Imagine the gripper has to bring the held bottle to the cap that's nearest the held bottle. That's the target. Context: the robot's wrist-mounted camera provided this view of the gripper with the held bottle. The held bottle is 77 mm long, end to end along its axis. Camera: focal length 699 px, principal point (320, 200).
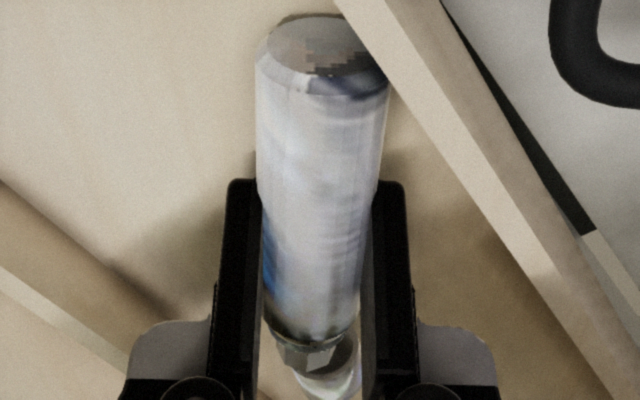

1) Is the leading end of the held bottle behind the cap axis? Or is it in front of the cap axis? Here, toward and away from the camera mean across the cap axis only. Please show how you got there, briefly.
Leading end at (305, 346), cap at (322, 347)
Gap along the axis ≈ 8.4 mm
Pushed straight in, it lands at (313, 366)
Its miss has a component of 14.3 px toward the viewer
Scale that way ≈ 3.59 px/mm
Offset = 14.3 / 3.59 = 4.0 mm
=> In front
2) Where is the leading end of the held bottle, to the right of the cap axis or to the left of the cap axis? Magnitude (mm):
3.6 mm left
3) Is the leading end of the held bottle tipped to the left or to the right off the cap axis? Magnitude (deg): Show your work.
Leading end at (305, 346)
50 mm back along its center line: (316, 179)
If it were straight, that would be at (245, 194)
The difference has a component of 72.0 px to the right
At about 5.63 px/mm, that's 72.0 / 5.63 = 12.8 mm
Its back end leans asin(12.8 / 50) = 15° that way, so its leading end points to the left
=> 15 degrees left
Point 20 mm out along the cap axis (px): (304, 298)
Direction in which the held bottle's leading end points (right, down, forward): [-0.05, 0.74, 0.67]
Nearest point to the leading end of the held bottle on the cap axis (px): (315, 327)
